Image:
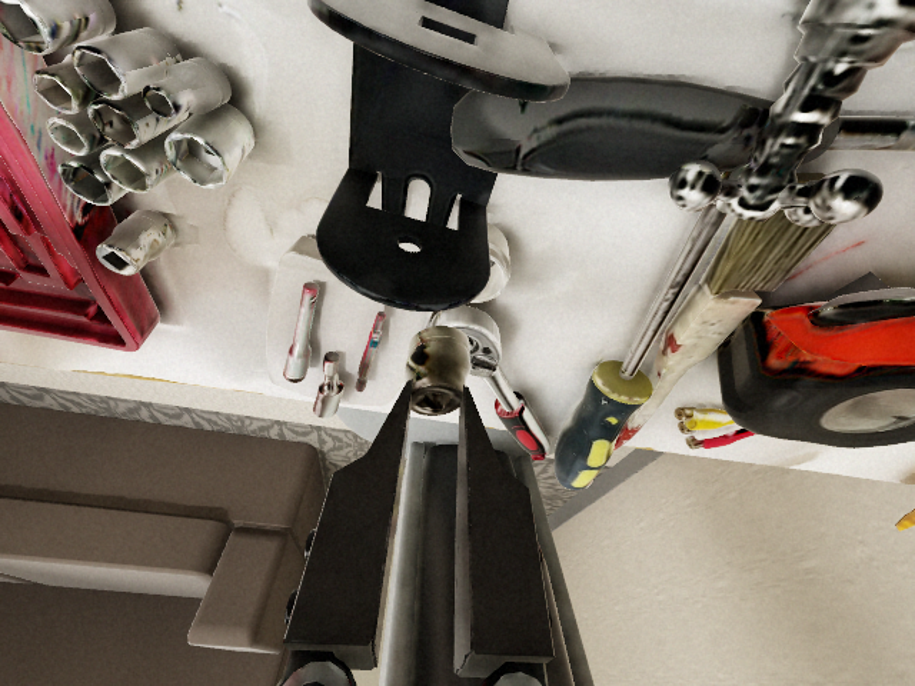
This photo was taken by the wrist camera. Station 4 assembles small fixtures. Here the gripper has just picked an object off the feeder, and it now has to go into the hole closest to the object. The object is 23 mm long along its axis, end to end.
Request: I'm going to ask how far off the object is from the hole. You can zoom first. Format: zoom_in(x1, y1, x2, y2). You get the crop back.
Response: zoom_in(360, 210, 580, 430)
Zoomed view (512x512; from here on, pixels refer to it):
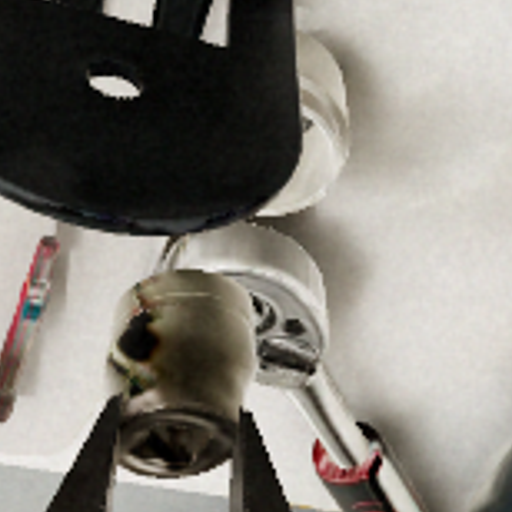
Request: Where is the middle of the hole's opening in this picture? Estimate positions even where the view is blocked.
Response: (266,159)
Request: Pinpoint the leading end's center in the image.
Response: (183,314)
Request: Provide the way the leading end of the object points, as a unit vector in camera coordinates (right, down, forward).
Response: [0.02, -0.74, 0.67]
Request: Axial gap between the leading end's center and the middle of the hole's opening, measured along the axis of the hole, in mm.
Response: 29 mm
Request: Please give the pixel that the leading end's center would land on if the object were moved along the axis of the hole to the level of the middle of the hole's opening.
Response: (196,179)
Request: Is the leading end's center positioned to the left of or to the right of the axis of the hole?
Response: Left
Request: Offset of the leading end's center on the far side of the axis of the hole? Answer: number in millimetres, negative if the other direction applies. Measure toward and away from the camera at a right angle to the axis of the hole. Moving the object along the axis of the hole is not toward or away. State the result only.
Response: 5
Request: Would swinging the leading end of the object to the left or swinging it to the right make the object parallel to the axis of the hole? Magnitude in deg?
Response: Right, 1°
